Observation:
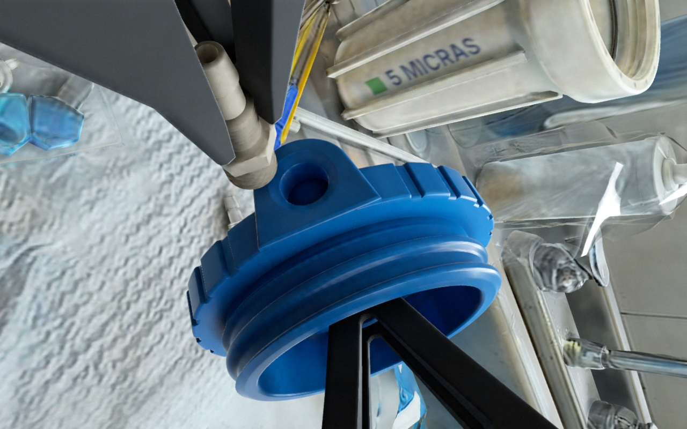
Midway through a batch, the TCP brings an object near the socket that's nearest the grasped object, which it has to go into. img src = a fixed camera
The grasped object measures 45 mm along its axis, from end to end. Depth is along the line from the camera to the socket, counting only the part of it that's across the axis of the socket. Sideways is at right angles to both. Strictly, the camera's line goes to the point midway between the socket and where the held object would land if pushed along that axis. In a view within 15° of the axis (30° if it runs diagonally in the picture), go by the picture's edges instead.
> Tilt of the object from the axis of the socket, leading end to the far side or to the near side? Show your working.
If it were straight, the object would be seen about 39° from end-on
It's seen about 28° from end-on
Its rear end leans 39 - 28 = 11° to the near side, so its leading end points to the far side
Answer: far side
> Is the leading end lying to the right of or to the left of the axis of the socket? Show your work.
Leading end at (251, 166), socket at (302, 179)
Gap along the axis ≈ 8.1 mm
Pushed straight in, it lands at (261, 183)
Its miss has a component of 37.9 px left
Scale that way ≈ 3.71 px/mm
Offset = 37.9 / 3.71 = 10.2 mm
Answer: left
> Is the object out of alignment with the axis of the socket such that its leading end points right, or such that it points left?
left
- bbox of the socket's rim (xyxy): [271, 153, 333, 207]
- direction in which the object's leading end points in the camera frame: [0.00, 0.34, 0.94]
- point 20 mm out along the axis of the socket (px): (281, 134)
